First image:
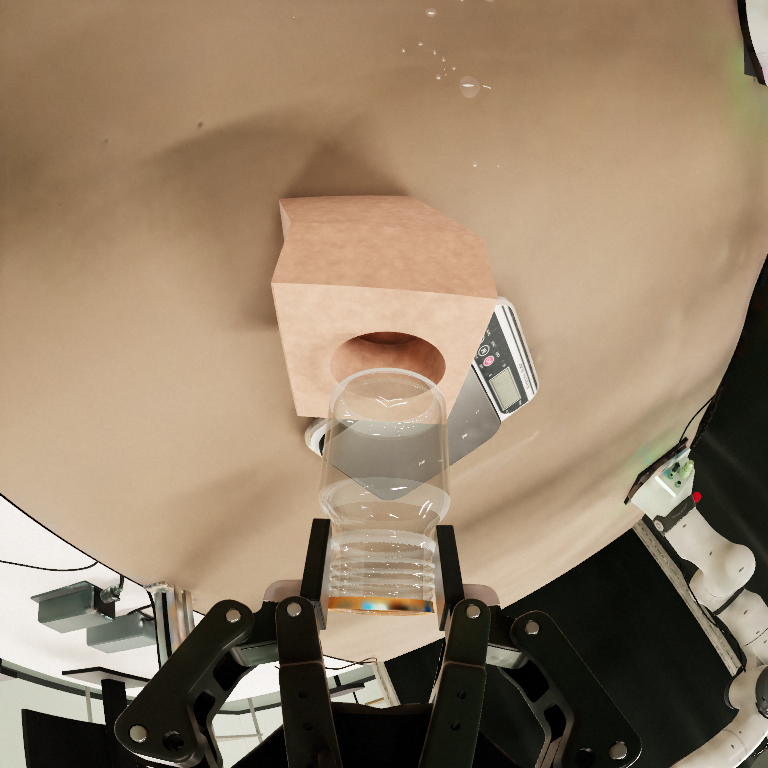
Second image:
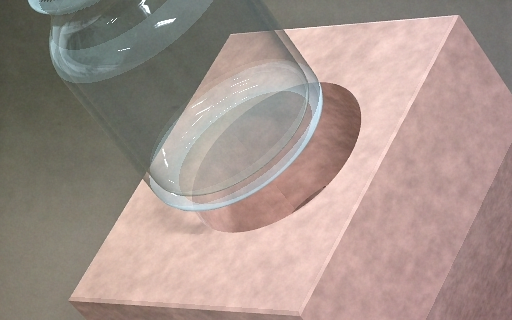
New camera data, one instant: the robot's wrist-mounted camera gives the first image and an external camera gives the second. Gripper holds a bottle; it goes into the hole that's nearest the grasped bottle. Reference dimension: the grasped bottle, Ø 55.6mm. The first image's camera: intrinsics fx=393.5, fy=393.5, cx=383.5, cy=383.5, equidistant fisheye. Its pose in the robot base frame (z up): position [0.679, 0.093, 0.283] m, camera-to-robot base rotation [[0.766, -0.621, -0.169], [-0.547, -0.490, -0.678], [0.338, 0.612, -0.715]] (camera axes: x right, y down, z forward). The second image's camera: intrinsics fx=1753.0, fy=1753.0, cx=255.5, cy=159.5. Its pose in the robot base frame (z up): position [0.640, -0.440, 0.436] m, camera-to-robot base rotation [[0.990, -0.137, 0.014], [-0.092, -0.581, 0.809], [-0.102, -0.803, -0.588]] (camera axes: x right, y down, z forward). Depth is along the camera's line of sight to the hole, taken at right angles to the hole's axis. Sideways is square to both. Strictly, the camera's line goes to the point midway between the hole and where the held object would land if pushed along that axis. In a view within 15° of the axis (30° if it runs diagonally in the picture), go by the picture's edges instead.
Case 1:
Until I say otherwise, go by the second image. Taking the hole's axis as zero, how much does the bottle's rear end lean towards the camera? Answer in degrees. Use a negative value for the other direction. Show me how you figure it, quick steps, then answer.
Leading end at (244, 146)
50 mm back along its center line: (146, 16)
If it were straight, that would be at (144, 22)
The difference has a component of 3.8 px away from the camera
At about 1.76 px/mm, that's 3.8 / 1.76 = 2.2 mm
Its rear end leans asin(2.2 / 50) = 3° that way, so its leading end points towards the camera
Final answer: -3
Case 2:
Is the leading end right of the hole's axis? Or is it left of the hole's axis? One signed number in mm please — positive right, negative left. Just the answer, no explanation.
-5.1
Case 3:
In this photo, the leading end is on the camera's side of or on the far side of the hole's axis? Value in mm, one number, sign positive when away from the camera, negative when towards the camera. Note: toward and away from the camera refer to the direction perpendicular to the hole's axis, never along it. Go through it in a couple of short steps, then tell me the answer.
The second image: leading end at (244, 146), hole at (275, 155)
The first image: leading end at (388, 398), hole at (387, 369)
Let g be the gap along the axis, d the offset away from the second image's camera, and s the offset to the right in the second image
s ≈ -5.1 mm
In the second image it looks 7.3 mm out along the axis: 0.83 g + 0.56 d = 7.3
In the first image it looks 13.9 mm out along the axis: 0.81 g - 0.37 d - 0.45 s = 13.9
Solving: g = 12.1 mm, d = -4.9 mm
Final answer: -4.9
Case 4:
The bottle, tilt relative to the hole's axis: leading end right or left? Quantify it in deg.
1° left
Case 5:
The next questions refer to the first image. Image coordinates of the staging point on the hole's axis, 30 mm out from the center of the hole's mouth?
(386, 424)
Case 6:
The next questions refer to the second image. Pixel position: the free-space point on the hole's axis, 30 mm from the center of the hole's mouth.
(218, 84)
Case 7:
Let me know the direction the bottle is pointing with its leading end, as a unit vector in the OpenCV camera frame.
[0.52, 0.68, 0.51]
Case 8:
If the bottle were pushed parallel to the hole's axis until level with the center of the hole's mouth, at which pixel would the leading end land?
(267, 174)
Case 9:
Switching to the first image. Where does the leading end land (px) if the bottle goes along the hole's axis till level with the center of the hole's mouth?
(388, 378)
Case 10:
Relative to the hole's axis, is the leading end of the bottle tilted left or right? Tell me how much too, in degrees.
1° right
